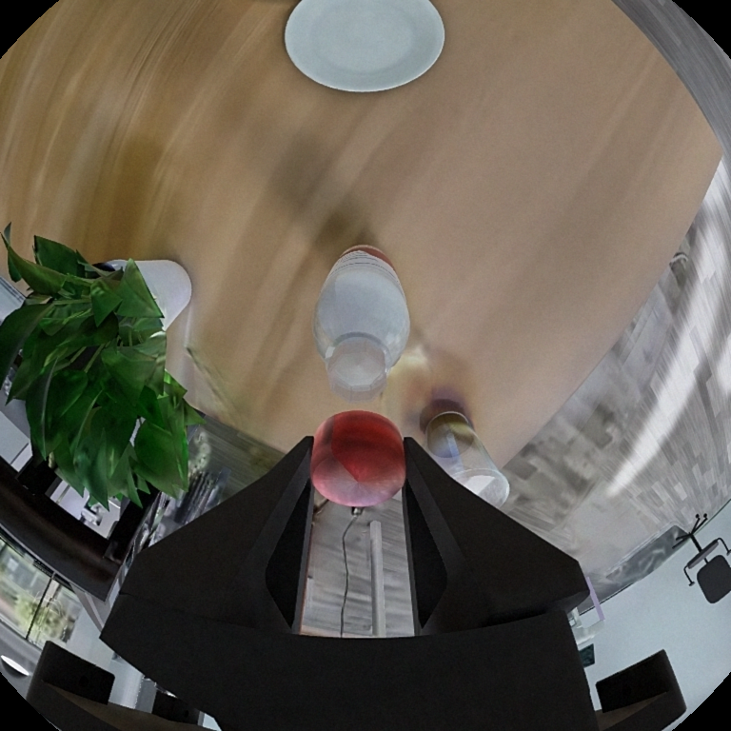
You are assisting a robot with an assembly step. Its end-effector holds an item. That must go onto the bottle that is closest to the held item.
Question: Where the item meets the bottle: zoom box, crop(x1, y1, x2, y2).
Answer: crop(230, 290, 430, 490)
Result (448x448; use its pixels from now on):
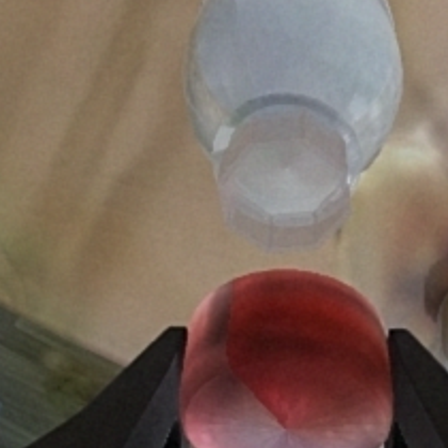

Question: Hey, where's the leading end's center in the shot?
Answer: (287, 346)

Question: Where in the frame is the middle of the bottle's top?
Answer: (284, 199)

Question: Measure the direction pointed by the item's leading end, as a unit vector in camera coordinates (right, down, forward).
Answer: [-0.01, -0.53, 0.85]

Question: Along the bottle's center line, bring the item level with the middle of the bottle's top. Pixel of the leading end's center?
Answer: (291, 229)

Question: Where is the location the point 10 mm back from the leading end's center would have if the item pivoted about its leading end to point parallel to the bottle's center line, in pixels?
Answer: (286, 390)

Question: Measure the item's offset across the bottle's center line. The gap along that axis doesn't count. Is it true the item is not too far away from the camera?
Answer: No
